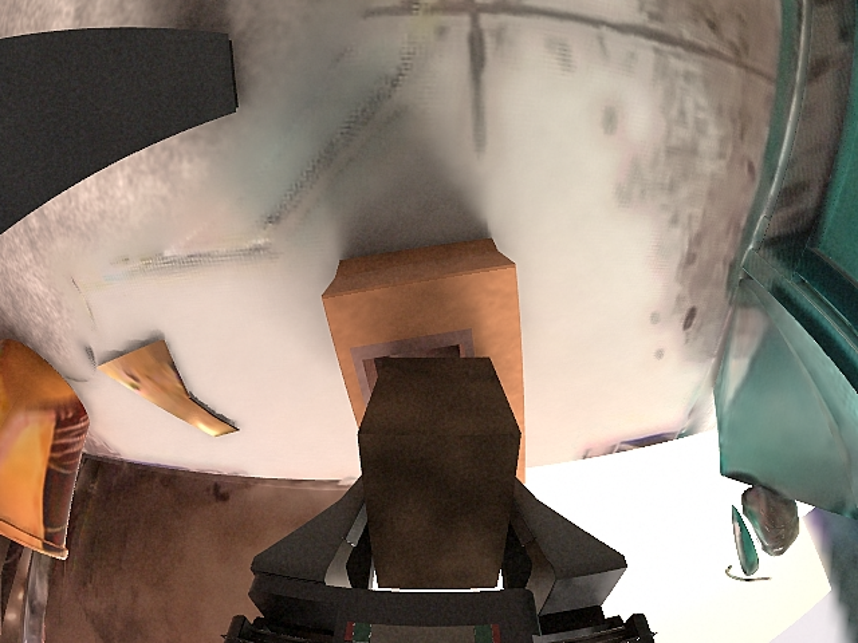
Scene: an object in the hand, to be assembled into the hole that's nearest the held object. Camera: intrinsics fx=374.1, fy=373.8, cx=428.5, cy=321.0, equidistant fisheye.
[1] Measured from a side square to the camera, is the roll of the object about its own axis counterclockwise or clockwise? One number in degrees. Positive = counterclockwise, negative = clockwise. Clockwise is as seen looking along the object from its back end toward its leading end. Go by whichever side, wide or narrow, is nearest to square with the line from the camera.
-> -1.0
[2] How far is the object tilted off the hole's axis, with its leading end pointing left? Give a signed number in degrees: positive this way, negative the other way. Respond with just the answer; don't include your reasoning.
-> -3.3
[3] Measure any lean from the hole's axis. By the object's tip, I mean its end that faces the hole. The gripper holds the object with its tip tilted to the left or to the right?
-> The tip is tilted to the right.
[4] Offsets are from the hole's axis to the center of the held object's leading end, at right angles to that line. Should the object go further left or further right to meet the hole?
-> left
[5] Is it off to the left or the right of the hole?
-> right
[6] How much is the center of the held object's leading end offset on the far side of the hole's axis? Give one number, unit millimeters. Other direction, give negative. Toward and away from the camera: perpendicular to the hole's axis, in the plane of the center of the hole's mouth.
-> 1
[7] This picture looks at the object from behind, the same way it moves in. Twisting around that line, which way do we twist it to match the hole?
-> Counterclockwise.
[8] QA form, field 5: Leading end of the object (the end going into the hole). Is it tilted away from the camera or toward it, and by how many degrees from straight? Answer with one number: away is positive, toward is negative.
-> 6.9°
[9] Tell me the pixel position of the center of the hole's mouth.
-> (425, 418)
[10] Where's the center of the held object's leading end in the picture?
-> (437, 429)
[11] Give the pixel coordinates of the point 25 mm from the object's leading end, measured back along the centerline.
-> (437, 457)
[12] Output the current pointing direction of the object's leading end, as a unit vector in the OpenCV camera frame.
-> [0.01, -0.24, 0.97]
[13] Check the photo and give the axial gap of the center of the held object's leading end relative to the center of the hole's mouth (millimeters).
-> 10
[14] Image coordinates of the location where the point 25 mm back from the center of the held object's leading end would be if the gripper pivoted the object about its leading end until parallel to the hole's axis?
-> (441, 462)
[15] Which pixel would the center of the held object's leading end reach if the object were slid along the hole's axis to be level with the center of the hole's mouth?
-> (435, 418)
